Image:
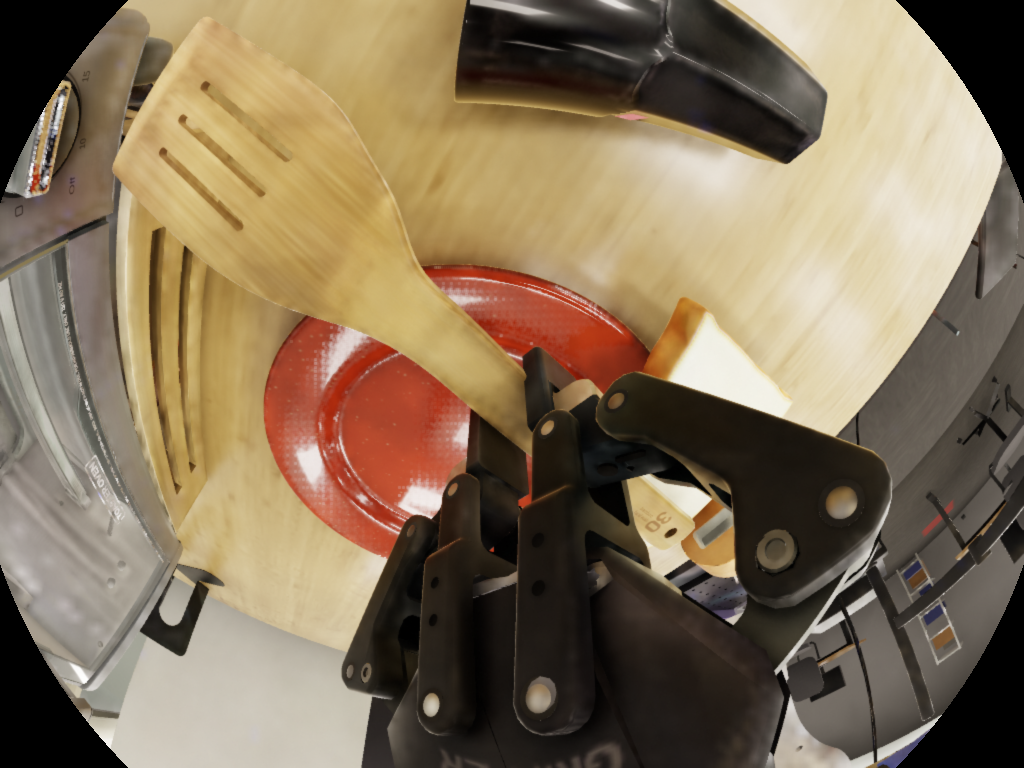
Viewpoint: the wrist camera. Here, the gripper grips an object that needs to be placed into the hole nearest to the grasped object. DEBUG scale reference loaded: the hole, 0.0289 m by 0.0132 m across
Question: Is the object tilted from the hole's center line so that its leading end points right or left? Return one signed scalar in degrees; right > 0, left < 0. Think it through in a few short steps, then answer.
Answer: Leading end at (679,536)
50 mm back along its center line: (639,503)
If it were straight, that would be at (638,502)
The difference has a component of 0.7 px right
At about 2.06 px/mm, that's 0.7 / 2.06 = 0.3 mm
Its back end leans asin(0.3 / 50) = 0° that way
Answer: 0

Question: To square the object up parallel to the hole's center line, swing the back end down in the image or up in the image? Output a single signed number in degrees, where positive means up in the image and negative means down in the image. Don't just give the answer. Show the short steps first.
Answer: Leading end at (679,536)
50 mm back along its center line: (639,503)
If it were straight, that would be at (638,502)
The difference has a component of 1.8 px down in the image
At about 1.74 px/mm, that's 1.8 / 1.74 = 1.0 mm
Its back end leans asin(1.0 / 50) = 1° that way, so its leading end points up in the image
Answer: +1

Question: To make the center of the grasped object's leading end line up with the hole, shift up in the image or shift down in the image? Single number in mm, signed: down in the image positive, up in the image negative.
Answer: -12.5
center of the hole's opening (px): (716,526)
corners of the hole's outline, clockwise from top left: (694,533), (728,505), (739,518), (703,547)
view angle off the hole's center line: 28°
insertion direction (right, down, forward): [0.68, 0.60, 0.42]
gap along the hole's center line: 36.6 mm
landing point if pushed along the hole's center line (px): (700,554)
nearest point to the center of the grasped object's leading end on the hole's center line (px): (697,505)
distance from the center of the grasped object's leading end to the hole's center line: 20.4 mm
